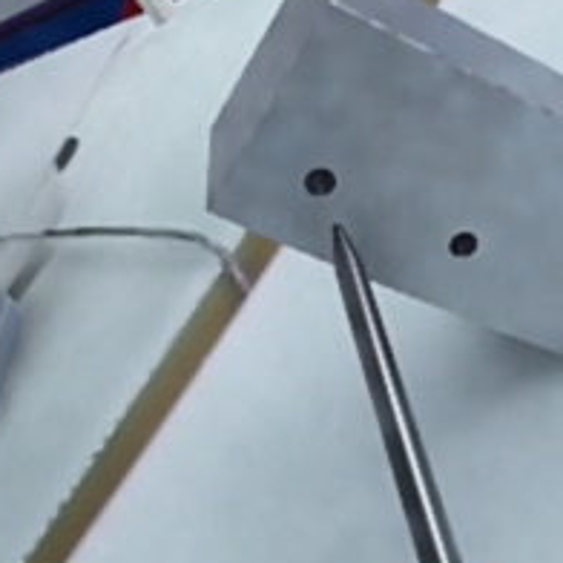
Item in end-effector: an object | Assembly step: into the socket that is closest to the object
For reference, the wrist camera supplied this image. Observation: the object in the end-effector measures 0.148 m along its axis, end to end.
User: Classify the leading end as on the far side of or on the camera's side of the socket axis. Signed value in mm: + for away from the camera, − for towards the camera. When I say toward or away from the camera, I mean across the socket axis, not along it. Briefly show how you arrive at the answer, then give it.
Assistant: Leading end at (337, 227), socket at (320, 182)
Gap along the axis ≈ 2.2 mm
Pushed straight in, it lands at (335, 220)
Its miss has a component of 40.5 px away from the camera
Scale that way ≈ 5.04 px/mm
Offset = 40.5 / 5.04 = 8.0 mm
Answer: 8.0
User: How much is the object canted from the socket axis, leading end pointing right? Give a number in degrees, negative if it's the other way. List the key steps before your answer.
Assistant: Leading end at (337, 227)
50 mm back along its center line: (404, 447)
If it were straight, that would be at (373, 437)
The difference has a component of 29.1 px right
At about 7.94 px/mm, that's 29.1 / 7.94 = 3.7 mm
Its tail end leans asin(3.7 / 50) = 4° that way, so its leading end points left
Answer: -4
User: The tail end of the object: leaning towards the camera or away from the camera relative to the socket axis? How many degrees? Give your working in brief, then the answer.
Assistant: If it were straight, the object would be seen about 33° from end-on
It's seen about 37° from end-on
Its tail end leans 37 - 33 = 4° away from the camera, so its leading end points towards the camera
Answer: 4 degrees away
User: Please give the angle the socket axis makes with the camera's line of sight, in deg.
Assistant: 30
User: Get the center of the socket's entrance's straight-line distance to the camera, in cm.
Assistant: 16.0 cm
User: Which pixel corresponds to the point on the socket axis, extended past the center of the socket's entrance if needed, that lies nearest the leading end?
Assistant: (321, 188)
